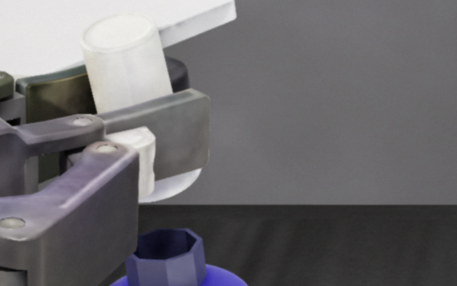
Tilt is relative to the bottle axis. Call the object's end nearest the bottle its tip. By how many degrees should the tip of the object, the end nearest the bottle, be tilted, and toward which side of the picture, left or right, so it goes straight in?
5° to the left
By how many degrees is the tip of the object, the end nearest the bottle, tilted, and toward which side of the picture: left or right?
5° to the right
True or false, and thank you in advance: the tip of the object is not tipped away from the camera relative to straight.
False
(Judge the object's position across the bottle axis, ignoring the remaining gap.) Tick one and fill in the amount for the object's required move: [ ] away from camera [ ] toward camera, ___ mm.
Away from camera, 3.3 mm
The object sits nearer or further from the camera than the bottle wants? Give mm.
Nearer, 3.3 mm.
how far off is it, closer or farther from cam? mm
closer, 3.3 mm
